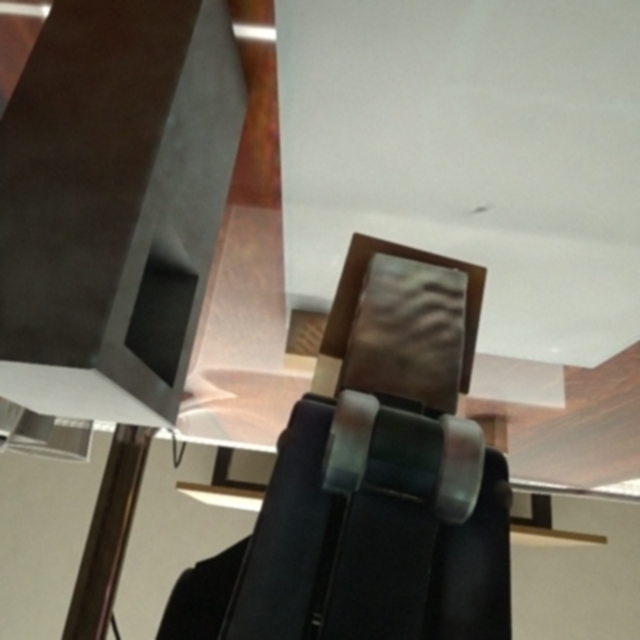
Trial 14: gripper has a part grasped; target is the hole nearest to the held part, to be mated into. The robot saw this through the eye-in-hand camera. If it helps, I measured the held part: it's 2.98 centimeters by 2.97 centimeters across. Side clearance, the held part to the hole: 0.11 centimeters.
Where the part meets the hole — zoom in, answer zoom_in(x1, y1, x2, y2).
zoom_in(50, 140, 420, 510)
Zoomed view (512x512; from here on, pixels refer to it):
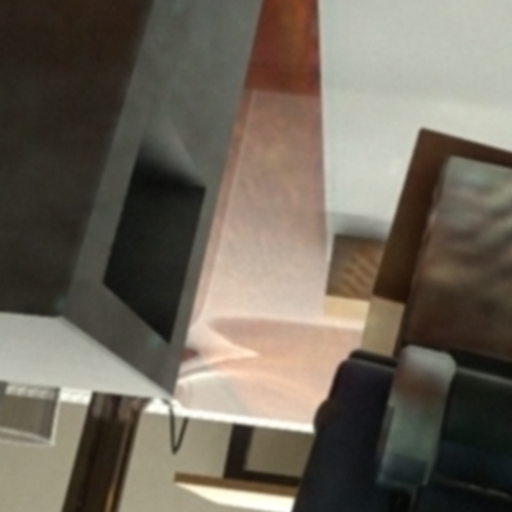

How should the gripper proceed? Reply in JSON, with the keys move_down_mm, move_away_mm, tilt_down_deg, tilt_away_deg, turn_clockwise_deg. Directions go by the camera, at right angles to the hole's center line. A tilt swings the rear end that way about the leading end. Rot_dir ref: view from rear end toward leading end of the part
{"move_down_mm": -0.1, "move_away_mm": -1.7, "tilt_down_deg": -10, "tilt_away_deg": -3, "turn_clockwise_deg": -4}

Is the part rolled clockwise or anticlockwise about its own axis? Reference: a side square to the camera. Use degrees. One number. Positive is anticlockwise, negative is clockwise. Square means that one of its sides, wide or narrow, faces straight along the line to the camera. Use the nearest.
-26
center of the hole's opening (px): (162, 227)
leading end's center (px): (387, 248)
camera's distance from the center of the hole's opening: 13.2 cm
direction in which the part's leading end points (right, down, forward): [-0.96, -0.27, 0.04]
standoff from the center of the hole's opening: 37.9 mm
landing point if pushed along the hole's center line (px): (166, 228)
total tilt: 11 degrees
